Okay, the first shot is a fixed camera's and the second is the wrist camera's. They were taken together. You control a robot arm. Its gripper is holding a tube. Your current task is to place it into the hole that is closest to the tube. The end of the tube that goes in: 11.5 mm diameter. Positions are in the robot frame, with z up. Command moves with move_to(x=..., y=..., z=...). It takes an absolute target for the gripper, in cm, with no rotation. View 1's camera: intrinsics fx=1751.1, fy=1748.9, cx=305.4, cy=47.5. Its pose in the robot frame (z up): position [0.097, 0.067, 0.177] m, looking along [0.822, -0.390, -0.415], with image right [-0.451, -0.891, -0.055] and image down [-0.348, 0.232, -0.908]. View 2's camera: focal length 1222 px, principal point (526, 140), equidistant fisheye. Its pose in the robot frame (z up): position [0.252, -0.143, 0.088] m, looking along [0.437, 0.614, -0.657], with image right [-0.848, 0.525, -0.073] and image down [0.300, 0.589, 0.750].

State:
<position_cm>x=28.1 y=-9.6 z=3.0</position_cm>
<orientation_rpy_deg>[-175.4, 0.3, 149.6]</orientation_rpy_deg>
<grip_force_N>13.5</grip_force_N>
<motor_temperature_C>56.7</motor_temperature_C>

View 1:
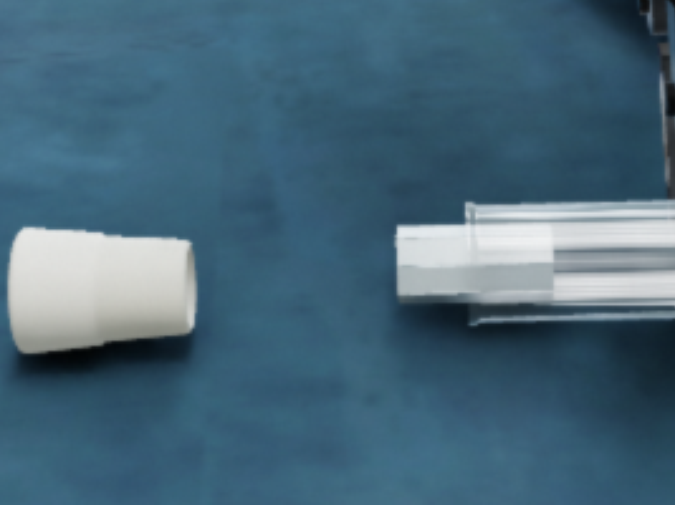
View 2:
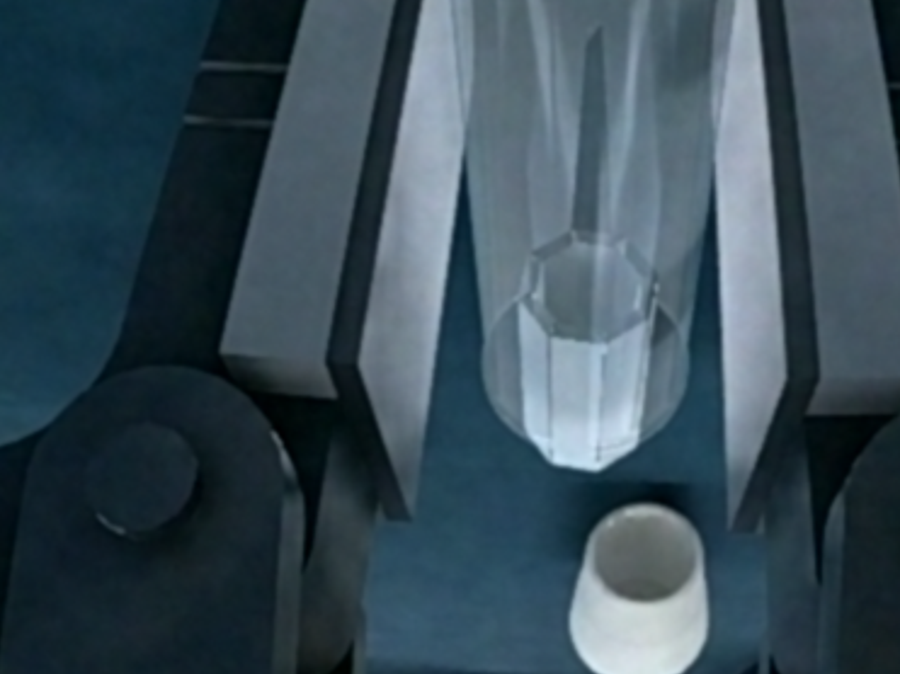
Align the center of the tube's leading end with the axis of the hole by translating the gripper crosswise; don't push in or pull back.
move_to(x=27.5, y=-9.3, z=3.2)
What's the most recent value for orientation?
[-175.4, 0.3, 149.6]
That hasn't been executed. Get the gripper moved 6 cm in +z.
move_to(x=28.1, y=-9.6, z=9.0)
